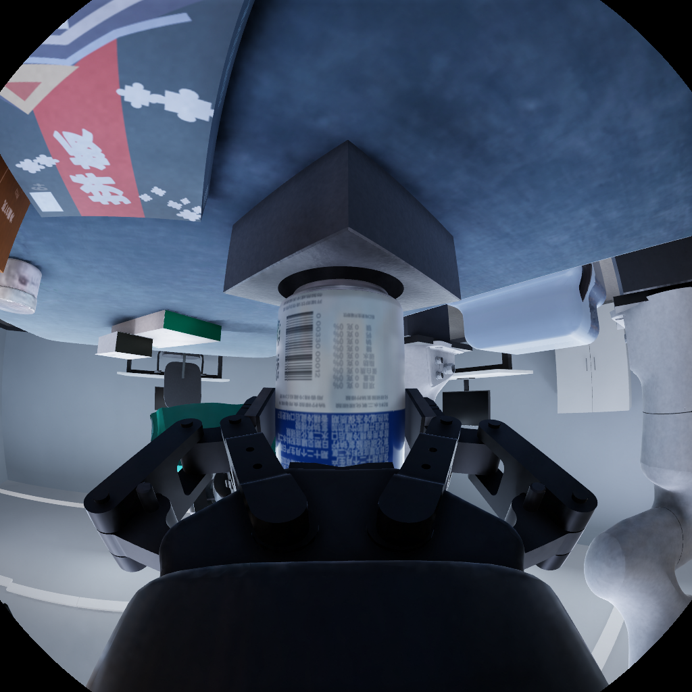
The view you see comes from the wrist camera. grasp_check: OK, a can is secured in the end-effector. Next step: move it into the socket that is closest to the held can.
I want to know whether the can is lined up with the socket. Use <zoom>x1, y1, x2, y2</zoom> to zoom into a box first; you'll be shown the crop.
<zoom>160, 180, 510, 530</zoom>
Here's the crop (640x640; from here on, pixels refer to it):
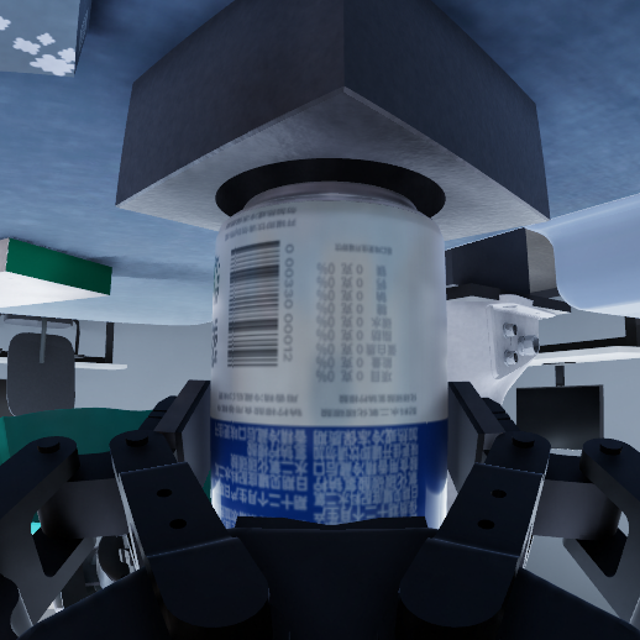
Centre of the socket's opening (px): (330, 204)
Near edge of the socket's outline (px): (330, 158)
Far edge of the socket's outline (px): (330, 236)
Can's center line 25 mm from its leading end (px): (329, 297)
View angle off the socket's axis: 71°
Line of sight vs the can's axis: 72°
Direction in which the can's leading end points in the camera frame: [0.00, -0.99, 0.15]
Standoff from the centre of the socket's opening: 2.9 mm
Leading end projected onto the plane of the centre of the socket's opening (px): (330, 201)

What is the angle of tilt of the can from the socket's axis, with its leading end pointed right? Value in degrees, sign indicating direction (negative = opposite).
0

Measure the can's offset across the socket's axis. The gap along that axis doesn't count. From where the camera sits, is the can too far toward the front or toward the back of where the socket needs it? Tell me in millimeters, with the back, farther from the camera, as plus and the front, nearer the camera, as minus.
-2.7 mm

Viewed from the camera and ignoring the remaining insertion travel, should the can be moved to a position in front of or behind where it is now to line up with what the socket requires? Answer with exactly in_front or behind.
behind

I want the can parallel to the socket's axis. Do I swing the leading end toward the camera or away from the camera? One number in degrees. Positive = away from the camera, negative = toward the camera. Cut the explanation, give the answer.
0
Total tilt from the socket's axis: 0°
